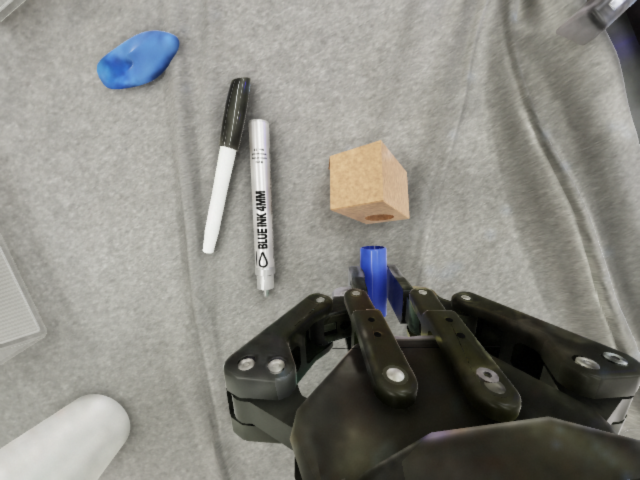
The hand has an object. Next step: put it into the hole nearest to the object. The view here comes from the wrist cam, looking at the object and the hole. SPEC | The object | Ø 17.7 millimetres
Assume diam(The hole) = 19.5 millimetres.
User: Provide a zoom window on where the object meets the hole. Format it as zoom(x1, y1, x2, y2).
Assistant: zoom(310, 190, 450, 330)
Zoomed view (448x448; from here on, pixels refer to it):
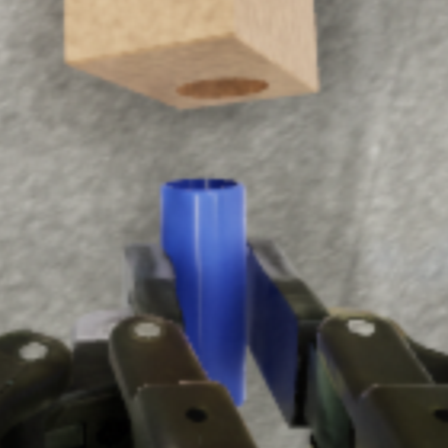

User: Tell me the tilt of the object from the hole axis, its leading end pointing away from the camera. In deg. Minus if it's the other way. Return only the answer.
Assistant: -14

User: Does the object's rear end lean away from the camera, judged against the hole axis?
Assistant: Yes

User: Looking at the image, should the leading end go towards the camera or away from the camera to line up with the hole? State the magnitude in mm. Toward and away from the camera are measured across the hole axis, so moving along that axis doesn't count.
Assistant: Unclear from this view: somewhere between 0.0 mm and 14.0 mm away. A closer look or another angle would help.

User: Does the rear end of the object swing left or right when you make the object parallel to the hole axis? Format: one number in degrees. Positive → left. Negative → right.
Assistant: -1
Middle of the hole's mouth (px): (221, 88)
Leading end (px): (201, 183)
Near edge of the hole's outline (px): (221, 78)
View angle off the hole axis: 78°
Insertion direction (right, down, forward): [-0.01, -0.99, 0.13]
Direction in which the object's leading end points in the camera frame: [-0.04, -0.99, -0.11]
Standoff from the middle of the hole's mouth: 20.4 mm
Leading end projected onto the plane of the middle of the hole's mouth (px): (198, 87)
